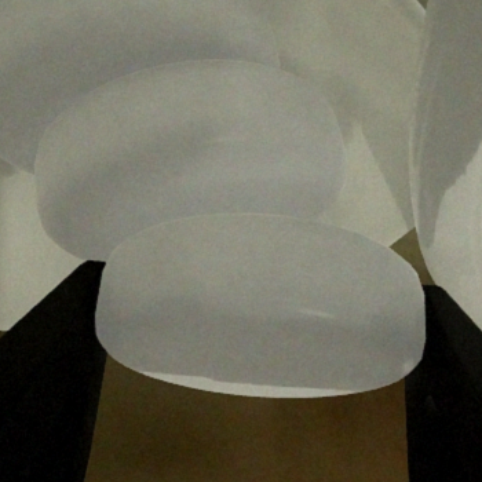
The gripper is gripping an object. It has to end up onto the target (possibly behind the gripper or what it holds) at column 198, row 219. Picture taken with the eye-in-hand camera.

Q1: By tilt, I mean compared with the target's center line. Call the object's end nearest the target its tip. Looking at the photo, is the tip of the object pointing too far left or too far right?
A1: It's pointing too far right.
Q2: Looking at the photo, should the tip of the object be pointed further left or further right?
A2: It should be pointed further left.
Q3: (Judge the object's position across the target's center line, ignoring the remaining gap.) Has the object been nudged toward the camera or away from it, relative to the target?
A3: Away from it
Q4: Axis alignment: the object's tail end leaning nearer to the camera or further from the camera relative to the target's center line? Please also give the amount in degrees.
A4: 1° nearer
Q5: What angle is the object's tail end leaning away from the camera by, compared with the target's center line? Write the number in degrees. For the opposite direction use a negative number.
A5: -1
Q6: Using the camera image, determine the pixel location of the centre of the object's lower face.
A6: (263, 272)
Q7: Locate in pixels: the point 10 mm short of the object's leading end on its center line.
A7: (258, 342)
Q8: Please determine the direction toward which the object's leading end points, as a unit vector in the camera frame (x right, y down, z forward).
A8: [0.06, -0.87, 0.50]
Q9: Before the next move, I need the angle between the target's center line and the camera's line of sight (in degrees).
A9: 65
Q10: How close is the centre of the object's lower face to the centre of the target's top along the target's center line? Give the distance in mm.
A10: 7.9 mm
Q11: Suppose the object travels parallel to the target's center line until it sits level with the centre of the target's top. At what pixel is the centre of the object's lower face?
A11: (253, 221)
